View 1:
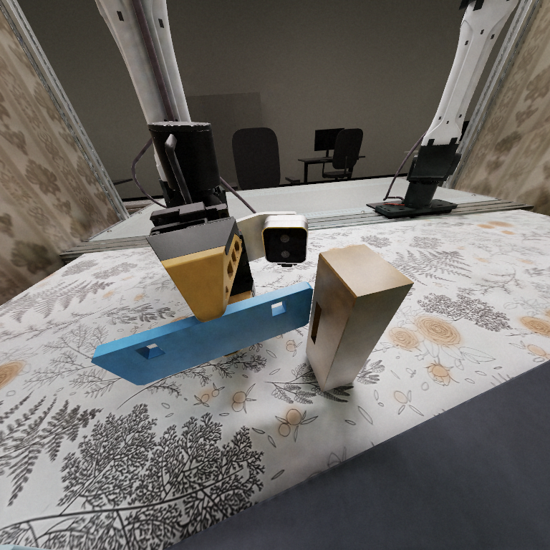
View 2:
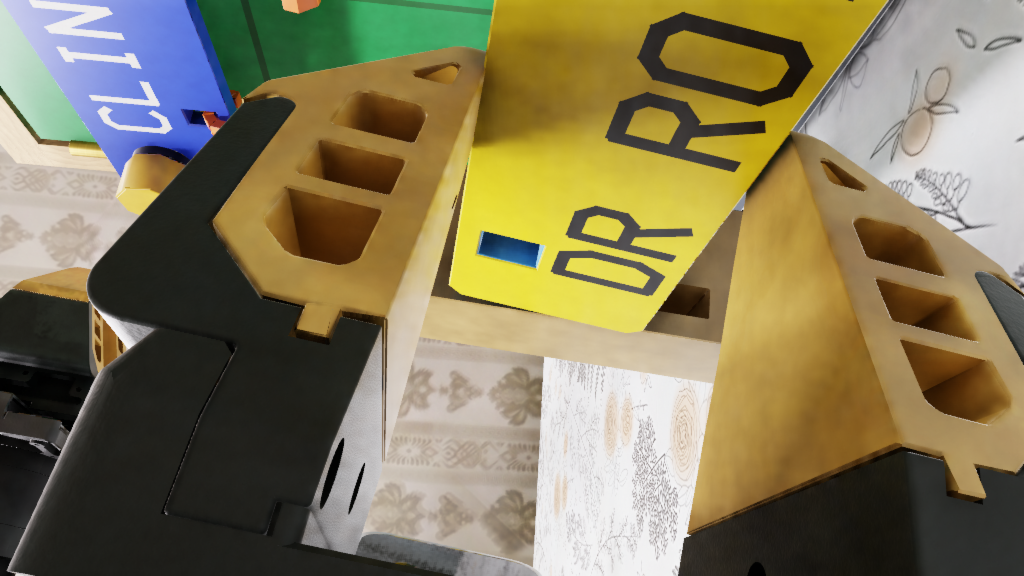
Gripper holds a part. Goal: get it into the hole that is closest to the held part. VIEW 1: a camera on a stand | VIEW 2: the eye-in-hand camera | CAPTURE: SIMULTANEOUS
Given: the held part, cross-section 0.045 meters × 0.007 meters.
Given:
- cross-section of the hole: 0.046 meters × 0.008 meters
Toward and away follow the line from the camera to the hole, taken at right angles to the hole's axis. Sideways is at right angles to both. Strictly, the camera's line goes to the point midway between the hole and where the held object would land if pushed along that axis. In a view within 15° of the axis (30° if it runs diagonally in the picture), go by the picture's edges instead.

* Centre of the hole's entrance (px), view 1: [315, 324]
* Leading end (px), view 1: [308, 304]
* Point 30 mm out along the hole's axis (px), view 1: [277, 334]
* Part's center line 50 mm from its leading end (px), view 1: [241, 327]
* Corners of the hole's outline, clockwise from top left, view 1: [316, 300], [321, 309], [314, 345], [310, 336]
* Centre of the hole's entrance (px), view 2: [615, 288]
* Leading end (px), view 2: [546, 300]
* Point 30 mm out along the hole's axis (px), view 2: [648, 232]
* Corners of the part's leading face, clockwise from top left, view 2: [460, 266], [636, 308], [632, 335], [453, 293]
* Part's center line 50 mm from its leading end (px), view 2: [600, 175]
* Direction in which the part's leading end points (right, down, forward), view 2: [-0.15, 0.45, 0.88]
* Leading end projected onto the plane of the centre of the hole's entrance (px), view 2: [544, 306]
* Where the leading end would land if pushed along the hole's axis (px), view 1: [313, 303]

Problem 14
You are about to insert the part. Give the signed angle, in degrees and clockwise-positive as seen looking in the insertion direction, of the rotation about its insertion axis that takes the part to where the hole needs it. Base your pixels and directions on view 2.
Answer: -3.5°

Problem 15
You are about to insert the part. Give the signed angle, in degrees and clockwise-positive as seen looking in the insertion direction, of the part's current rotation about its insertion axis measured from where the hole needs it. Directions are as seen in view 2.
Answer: +3.5°

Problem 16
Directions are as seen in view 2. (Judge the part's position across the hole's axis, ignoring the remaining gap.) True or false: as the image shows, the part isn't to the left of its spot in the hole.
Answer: False

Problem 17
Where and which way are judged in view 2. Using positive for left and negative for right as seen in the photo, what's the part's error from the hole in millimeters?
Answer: +13.4 mm

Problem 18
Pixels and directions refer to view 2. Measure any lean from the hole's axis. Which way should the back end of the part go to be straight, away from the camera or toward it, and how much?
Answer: Toward the camera, 5.0 degrees.

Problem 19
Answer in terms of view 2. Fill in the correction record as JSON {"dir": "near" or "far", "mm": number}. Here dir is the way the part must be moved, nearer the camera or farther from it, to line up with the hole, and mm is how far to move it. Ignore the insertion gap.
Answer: {"dir": "far", "mm": 12.3}

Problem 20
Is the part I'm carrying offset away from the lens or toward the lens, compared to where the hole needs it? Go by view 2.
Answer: It's offset toward the lens.

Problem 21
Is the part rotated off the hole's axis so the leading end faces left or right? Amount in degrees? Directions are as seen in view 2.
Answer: Left, 0.7°

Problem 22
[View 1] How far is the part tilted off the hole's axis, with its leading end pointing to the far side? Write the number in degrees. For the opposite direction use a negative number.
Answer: +0.7

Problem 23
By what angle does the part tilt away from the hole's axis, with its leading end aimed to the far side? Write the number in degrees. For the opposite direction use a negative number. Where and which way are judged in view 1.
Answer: +0.7
